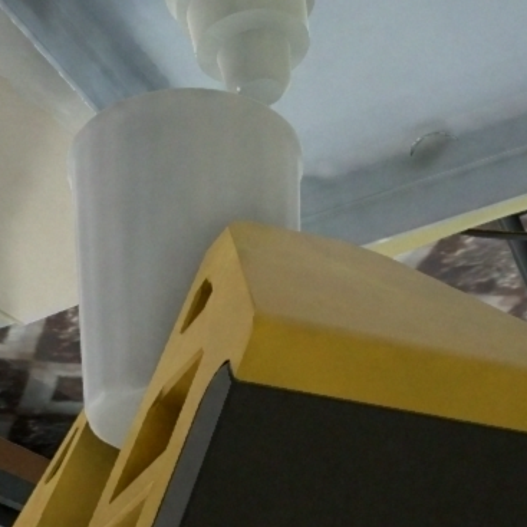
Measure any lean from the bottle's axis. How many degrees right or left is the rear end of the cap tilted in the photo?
3.5° left.

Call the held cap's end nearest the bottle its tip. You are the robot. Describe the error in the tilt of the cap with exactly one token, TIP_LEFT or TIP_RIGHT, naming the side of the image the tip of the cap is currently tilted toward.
TIP_RIGHT

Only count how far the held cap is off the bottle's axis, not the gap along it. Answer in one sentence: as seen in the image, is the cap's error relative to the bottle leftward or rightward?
Its error is leftward.
